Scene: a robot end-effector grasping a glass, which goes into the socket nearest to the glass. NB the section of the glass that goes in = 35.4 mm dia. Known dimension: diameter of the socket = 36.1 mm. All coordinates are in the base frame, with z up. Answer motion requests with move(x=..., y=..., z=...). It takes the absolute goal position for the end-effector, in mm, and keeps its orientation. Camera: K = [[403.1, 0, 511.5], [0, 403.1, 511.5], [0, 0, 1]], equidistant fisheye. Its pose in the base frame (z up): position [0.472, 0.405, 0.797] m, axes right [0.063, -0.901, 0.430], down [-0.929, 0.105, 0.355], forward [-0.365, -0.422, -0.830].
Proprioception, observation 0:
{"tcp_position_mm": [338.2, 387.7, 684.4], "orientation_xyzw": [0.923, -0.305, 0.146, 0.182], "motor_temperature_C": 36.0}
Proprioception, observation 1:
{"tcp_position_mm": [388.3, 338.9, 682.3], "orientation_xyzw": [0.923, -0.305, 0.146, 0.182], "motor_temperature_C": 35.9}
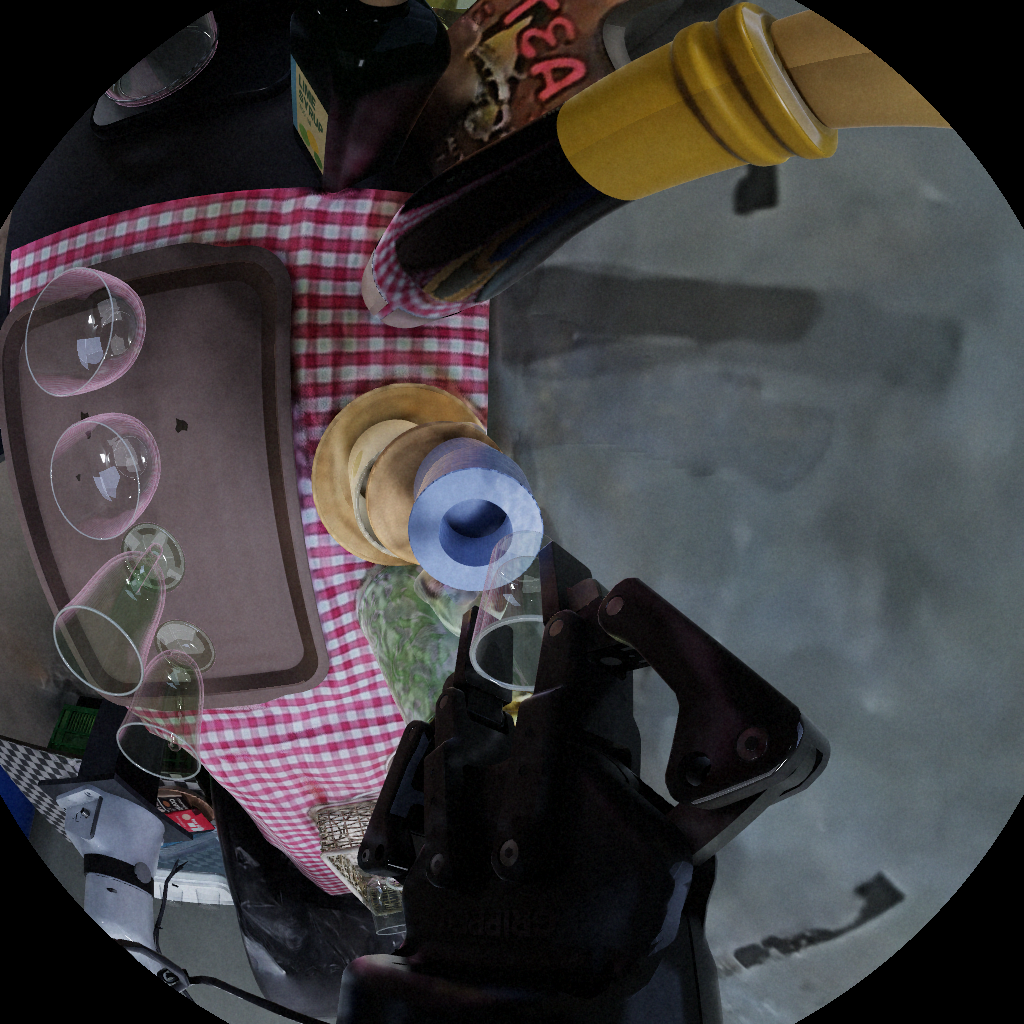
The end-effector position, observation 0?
[338.2, 387.7, 684.4]
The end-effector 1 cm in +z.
move(x=388.3, y=338.9, z=692.3)
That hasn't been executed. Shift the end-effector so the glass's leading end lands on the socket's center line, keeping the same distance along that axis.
move(x=387.9, y=359.2, z=674.8)
